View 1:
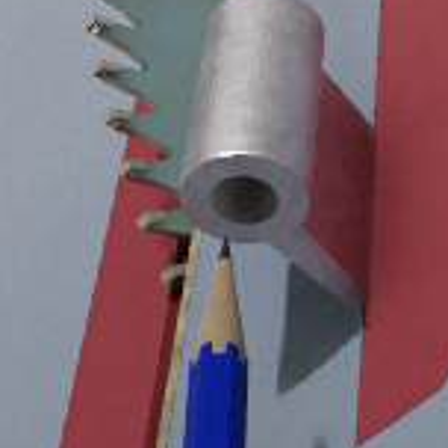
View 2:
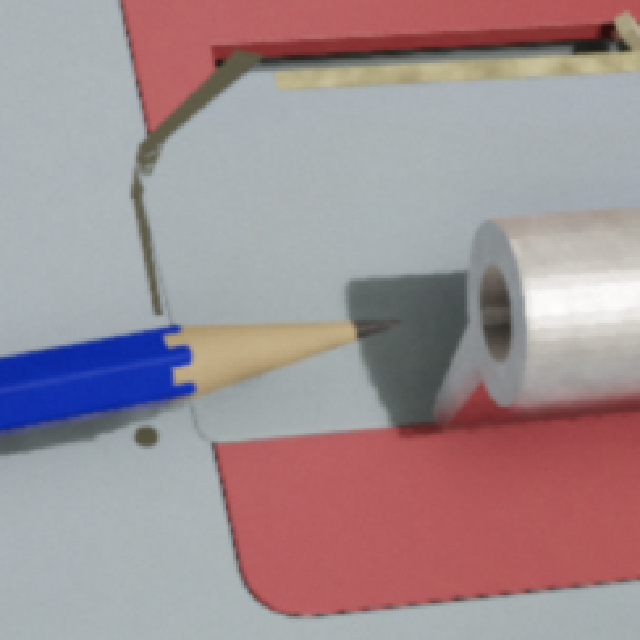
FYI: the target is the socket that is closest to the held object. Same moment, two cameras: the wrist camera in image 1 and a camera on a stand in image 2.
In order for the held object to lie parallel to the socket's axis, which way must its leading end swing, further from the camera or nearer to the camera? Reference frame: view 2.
Nearer
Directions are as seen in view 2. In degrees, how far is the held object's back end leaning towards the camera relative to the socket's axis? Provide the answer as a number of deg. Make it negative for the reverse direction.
4
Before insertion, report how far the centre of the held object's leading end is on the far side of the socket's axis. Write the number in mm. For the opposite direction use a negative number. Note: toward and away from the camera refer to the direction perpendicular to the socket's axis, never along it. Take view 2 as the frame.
-5
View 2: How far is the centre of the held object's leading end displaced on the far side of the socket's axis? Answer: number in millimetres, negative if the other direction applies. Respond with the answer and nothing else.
-5
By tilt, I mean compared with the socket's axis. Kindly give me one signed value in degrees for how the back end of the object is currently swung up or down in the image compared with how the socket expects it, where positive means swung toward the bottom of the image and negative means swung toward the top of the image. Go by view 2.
+5°
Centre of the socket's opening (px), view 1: [244, 200]
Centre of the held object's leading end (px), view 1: [226, 237]
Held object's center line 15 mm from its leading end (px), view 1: [221, 329]
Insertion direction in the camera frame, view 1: [0.02, -0.59, 0.81]
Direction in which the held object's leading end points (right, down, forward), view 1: [-0.06, -0.51, 0.86]
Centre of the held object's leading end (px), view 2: [400, 321]
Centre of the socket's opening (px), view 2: [495, 313]
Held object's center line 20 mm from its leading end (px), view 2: [180, 363]
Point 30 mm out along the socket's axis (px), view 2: [166, 343]
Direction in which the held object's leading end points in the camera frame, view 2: [0.94, -0.17, 0.30]
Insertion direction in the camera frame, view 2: [0.97, -0.08, 0.23]
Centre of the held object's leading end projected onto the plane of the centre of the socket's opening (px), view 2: [511, 311]
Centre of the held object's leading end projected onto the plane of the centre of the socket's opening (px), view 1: [234, 176]
